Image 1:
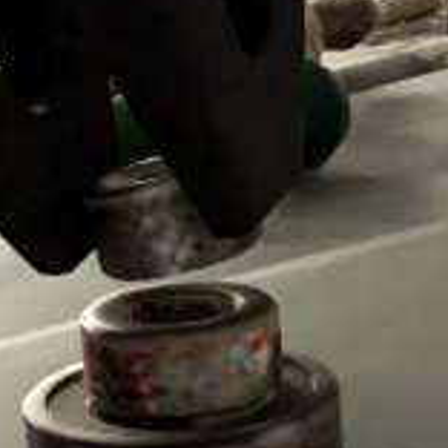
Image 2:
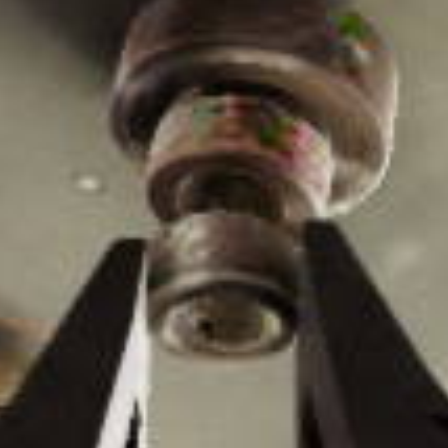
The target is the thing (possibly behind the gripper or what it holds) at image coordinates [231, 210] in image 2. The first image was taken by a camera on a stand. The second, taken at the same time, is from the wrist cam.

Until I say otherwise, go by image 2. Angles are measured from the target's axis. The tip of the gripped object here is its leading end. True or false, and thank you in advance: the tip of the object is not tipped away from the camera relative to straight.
False
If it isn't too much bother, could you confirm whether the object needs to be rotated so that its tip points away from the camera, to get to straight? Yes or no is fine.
No
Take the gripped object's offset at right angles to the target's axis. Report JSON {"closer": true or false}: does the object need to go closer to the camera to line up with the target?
{"closer": true}
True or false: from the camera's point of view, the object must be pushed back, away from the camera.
False
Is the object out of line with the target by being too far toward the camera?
No
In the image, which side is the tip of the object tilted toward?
Left
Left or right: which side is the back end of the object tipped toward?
Right
